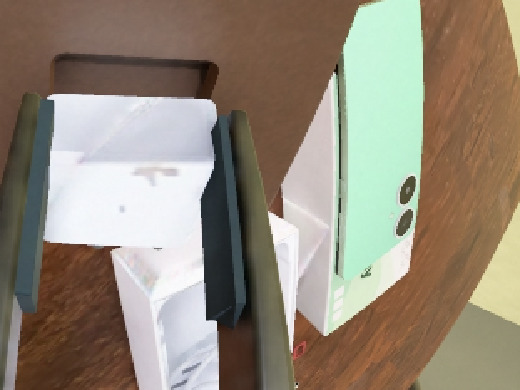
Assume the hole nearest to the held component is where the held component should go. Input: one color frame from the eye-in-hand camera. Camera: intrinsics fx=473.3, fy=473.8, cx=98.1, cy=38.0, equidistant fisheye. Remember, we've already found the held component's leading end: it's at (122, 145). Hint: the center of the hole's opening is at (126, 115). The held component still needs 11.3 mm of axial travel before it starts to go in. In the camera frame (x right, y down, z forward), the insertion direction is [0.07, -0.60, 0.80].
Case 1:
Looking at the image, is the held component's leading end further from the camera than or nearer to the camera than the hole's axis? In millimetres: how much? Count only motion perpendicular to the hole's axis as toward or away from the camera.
0.4 mm further
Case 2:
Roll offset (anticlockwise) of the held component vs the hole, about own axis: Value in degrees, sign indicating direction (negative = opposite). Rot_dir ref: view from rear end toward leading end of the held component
1.3
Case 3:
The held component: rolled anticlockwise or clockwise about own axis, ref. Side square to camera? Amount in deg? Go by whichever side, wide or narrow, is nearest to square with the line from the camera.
1.0° clockwise
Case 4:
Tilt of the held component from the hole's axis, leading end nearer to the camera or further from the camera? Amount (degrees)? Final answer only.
0.7° nearer
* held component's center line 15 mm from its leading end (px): (121, 189)
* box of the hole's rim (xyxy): [41, 51, 220, 166]
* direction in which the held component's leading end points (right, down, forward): [0.06, -0.61, 0.79]
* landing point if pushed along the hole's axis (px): (124, 116)
